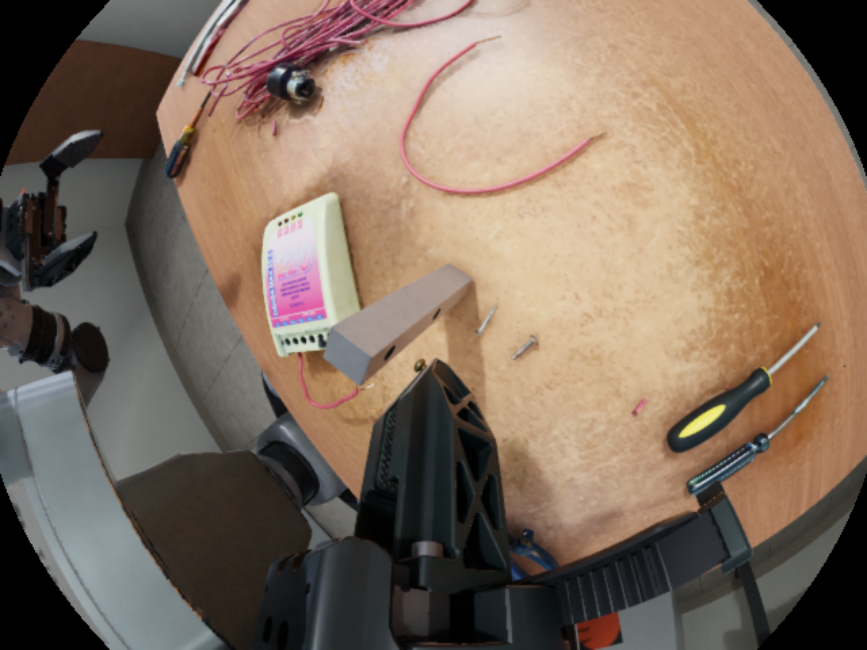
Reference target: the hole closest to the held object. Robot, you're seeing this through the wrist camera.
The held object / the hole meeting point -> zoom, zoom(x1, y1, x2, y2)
zoom(340, 280, 480, 420)
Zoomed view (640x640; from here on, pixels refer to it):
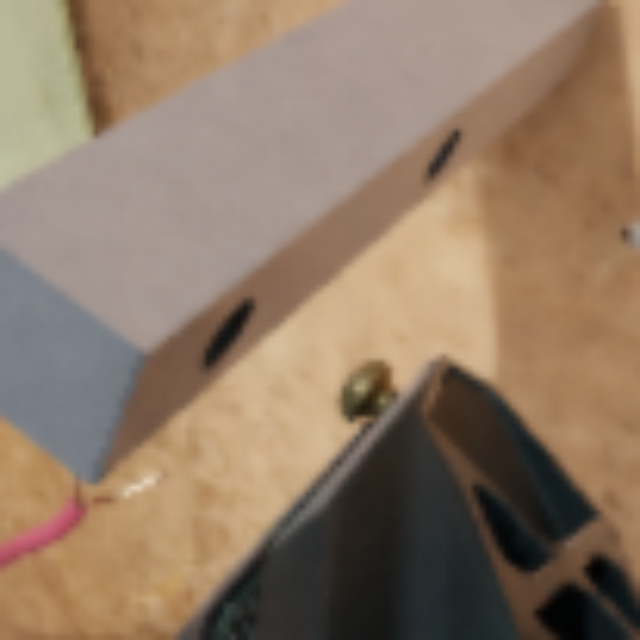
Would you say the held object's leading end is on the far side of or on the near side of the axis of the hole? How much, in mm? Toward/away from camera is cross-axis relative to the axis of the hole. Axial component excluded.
Hard to tell from this view: somewhere between 14.0 mm to the near side and 3.0 mm to the near side. A closer look or another angle would help.
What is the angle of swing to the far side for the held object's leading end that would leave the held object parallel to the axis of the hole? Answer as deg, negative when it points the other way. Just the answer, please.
-2
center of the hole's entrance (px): [228, 334]
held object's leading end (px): [349, 379]
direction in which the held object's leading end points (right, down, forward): [-0.80, -0.56, 0.20]
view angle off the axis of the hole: 77 deg
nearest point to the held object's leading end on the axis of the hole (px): [338, 412]
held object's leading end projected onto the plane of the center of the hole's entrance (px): [234, 298]
